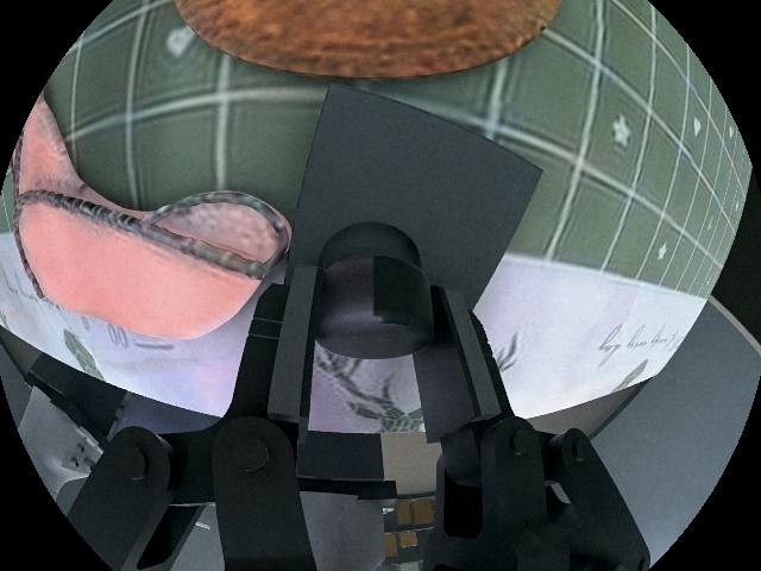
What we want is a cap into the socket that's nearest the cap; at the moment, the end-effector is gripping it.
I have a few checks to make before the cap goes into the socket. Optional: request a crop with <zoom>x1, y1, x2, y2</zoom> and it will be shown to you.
<zoom>290, 160, 490, 360</zoom>
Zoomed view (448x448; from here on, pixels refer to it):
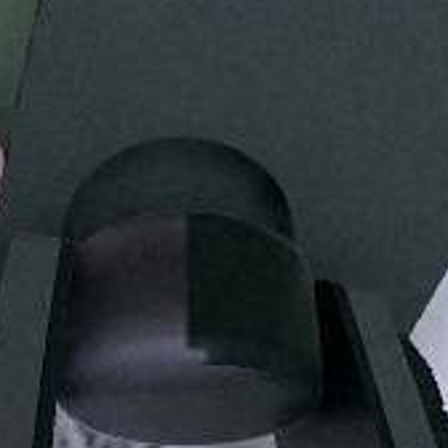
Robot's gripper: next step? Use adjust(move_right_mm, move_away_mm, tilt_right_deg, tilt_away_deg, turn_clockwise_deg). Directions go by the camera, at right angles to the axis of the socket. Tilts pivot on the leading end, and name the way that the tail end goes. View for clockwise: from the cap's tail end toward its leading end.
adjust(-0.8, -0.3, 5, -26, 0)
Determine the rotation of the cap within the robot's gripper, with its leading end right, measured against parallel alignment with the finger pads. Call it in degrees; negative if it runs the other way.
-1
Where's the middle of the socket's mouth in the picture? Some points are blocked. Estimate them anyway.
[178, 249]
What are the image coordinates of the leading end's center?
[187, 277]
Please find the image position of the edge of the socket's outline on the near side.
[167, 136]
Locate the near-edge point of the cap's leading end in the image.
[175, 202]
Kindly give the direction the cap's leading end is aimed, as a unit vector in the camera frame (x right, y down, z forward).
[-0.02, -0.85, 0.52]
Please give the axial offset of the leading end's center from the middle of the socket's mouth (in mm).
6.6
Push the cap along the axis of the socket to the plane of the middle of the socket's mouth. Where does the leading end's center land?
[184, 251]
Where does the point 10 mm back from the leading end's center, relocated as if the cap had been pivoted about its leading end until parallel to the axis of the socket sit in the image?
[192, 326]
